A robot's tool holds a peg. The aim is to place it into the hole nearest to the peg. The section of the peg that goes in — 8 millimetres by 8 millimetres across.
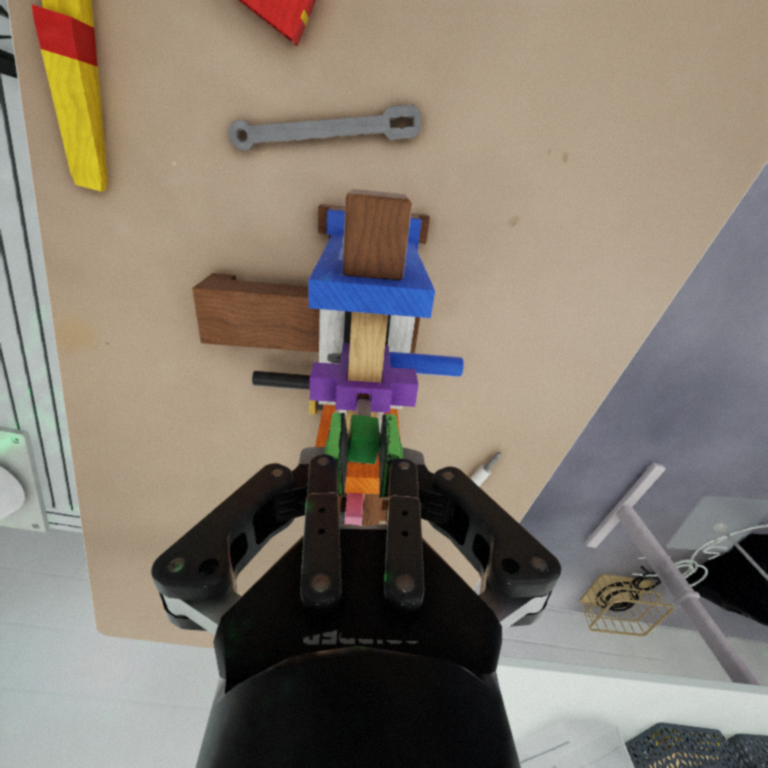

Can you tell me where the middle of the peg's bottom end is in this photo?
(363, 402)
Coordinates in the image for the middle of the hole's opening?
(363, 400)
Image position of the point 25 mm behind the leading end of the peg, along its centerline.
(363, 423)
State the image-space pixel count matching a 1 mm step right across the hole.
1.5
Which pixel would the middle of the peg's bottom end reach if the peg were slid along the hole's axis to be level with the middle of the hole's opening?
(363, 397)
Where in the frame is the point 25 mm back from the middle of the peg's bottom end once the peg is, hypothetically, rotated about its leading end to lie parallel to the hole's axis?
(362, 425)
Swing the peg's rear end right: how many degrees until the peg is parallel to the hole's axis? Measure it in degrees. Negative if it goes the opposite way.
-1
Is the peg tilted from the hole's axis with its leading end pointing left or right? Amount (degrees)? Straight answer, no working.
1 deg left
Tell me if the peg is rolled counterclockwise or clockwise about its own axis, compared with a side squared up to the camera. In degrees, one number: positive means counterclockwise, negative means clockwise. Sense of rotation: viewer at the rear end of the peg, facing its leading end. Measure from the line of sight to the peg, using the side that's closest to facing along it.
-9
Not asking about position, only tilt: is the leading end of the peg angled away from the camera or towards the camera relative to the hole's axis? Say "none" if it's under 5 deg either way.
none
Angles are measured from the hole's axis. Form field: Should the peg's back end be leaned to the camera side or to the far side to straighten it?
The back end should be leaned 3° to the far side.
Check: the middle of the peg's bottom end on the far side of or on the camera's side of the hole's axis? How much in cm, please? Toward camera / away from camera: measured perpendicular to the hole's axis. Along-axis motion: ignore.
0.2 cm to the camera's side
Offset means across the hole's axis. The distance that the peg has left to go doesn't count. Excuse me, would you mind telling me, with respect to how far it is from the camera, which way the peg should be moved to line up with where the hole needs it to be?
Farther from the camera
